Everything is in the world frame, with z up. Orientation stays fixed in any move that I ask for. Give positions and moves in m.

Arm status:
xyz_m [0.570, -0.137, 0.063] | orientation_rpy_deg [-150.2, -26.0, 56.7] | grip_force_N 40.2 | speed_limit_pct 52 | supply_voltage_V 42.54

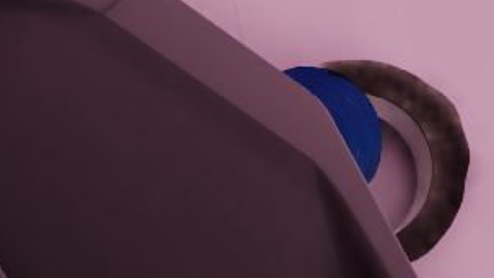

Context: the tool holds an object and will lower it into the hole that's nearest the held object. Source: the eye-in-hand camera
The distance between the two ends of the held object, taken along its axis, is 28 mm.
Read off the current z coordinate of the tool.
0.063 m
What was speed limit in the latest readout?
52%
